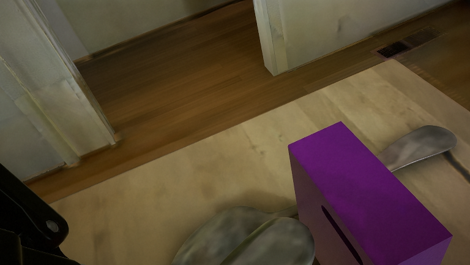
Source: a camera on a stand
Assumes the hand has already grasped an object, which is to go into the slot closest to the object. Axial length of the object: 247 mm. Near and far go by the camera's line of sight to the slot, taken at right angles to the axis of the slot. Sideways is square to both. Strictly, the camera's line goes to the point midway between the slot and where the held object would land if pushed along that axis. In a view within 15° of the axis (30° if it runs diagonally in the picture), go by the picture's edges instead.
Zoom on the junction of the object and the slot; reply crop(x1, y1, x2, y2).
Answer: crop(230, 105, 390, 265)
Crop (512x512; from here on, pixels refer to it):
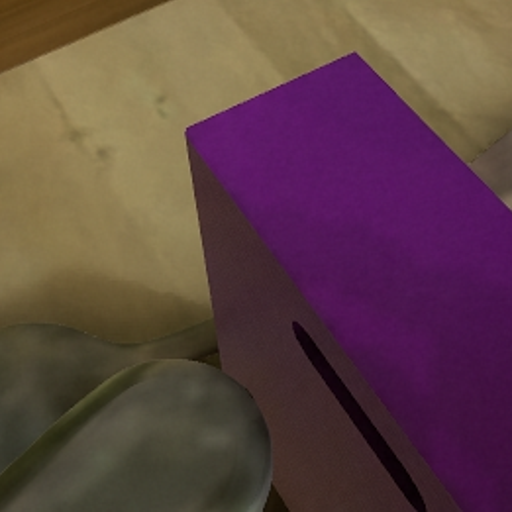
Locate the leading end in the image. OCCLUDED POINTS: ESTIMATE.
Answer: [250, 394]
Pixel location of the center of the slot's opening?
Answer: [354, 412]
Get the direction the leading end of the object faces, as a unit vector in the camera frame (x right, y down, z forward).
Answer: [0.81, -0.58, 0.08]
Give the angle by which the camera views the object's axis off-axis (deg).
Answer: 85.0°
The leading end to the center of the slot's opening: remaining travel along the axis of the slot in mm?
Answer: 8.5 mm
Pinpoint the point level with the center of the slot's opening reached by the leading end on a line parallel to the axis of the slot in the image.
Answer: [311, 364]
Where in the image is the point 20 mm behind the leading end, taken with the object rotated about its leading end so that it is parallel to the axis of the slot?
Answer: [102, 466]
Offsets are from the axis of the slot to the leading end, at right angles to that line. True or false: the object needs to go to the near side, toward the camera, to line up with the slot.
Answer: True
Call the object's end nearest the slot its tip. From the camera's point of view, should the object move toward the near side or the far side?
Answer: Toward the near side.
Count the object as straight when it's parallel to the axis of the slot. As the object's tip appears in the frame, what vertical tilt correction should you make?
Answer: Tip tilted down
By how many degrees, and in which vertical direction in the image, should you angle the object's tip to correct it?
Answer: 10.6° down
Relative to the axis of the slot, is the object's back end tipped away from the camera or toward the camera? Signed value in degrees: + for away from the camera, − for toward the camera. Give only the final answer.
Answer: 6.3
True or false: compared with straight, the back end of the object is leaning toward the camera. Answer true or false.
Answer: false
